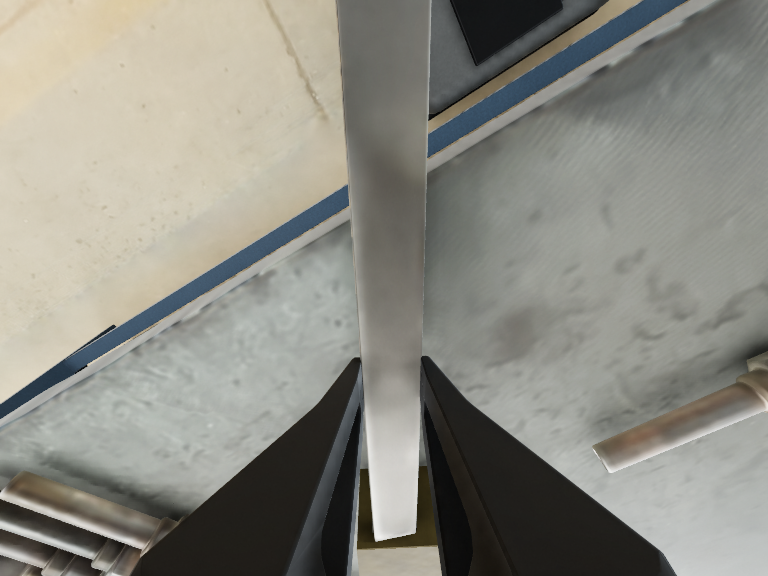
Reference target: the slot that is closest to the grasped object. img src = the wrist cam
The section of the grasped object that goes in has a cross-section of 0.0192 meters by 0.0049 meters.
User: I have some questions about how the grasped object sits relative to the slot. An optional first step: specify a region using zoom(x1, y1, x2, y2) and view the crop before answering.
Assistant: zoom(300, 426, 450, 576)
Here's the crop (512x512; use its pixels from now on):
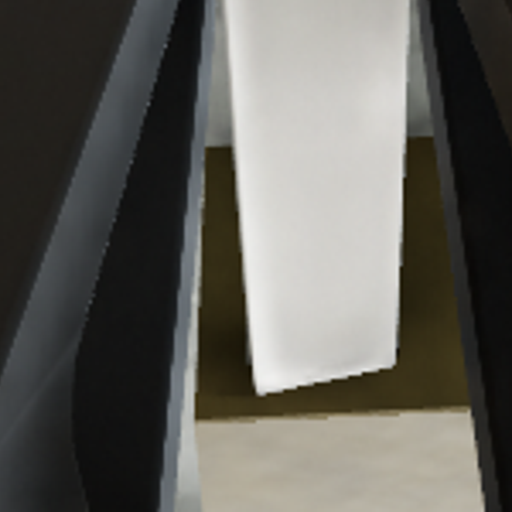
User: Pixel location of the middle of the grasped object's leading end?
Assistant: [323, 362]
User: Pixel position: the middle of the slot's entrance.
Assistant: [321, 334]
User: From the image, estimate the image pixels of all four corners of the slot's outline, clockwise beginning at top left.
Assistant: [246, 313], [394, 306], [400, 357], [246, 364]
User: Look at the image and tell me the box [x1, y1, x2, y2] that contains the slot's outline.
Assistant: [246, 306, 400, 364]
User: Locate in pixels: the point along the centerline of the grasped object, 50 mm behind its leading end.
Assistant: [316, 105]
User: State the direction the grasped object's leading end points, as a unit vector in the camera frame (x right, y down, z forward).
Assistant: [0.03, 0.91, 0.41]
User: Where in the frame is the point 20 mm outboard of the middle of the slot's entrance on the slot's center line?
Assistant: [320, 242]
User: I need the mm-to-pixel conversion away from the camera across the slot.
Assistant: 7.9
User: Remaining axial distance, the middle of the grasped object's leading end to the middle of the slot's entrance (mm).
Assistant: 0.0 mm
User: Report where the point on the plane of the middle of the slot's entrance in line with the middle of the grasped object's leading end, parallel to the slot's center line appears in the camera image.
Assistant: [323, 362]
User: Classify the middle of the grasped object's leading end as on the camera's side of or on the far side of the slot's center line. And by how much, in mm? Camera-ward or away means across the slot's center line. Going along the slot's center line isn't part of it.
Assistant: Camera's side, 3.5 mm
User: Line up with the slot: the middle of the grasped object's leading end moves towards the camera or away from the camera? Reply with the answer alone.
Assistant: Away
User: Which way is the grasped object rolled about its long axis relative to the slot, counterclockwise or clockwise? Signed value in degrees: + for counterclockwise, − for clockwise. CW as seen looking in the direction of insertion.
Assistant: 8
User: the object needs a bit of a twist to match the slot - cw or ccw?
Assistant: cw
